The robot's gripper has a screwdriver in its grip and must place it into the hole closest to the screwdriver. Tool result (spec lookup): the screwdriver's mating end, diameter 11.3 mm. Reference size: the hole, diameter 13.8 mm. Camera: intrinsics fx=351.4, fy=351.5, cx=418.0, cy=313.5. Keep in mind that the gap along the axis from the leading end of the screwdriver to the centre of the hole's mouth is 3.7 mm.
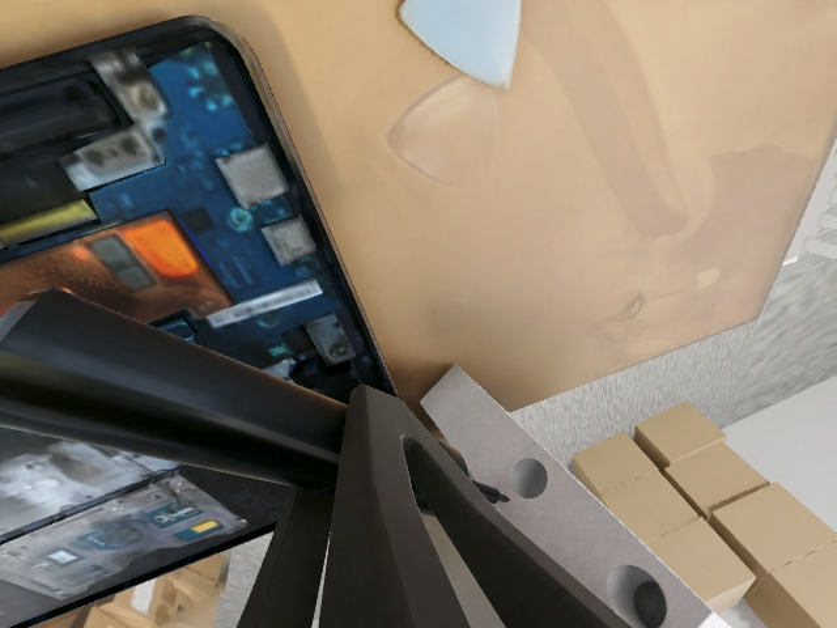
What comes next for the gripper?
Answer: Swing the screwdriver's tail end 6 deg to the right and 5 deg toward the top of the picture, pivoting on its leading end. Move the screwdriver 7.3 mm to the right and 7.0 mm toward the top of the picture. Then slide it straight in.

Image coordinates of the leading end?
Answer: (509, 500)

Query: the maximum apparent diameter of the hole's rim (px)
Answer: 41 px

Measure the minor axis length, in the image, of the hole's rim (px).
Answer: 37 px

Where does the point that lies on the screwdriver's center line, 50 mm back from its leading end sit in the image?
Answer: (411, 470)

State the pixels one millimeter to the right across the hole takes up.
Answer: 2.7

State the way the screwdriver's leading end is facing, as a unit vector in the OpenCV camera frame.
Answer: [0.66, 0.47, 0.59]

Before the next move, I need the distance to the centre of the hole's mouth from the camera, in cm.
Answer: 14.4 cm

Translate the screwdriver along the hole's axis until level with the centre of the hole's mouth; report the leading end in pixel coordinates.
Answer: (513, 503)

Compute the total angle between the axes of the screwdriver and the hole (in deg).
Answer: 8 deg
